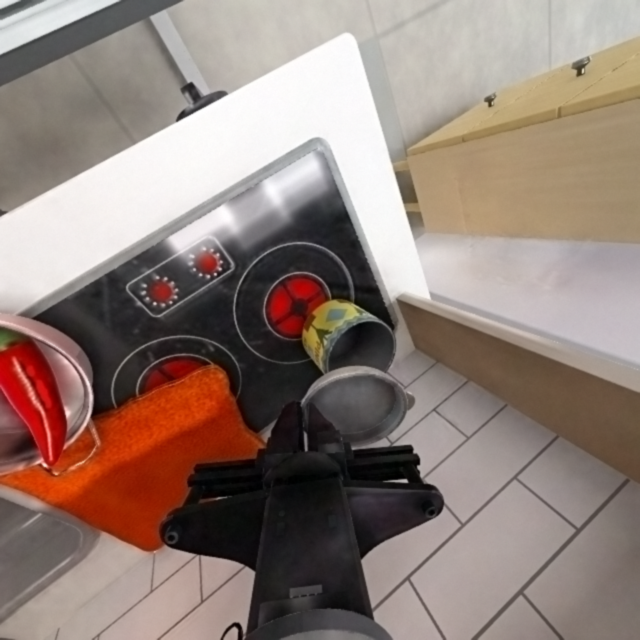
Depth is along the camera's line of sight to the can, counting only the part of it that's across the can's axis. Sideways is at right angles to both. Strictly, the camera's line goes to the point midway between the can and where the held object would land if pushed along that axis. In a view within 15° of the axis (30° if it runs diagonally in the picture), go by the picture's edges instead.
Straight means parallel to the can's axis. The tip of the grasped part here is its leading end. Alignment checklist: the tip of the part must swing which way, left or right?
left
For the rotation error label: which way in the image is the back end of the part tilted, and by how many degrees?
Left, 20°
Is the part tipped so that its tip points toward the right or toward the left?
Its tip points toward the right.
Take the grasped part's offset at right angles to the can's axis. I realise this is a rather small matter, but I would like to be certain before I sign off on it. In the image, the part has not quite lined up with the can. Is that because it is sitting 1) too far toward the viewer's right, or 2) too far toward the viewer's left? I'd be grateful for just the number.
2
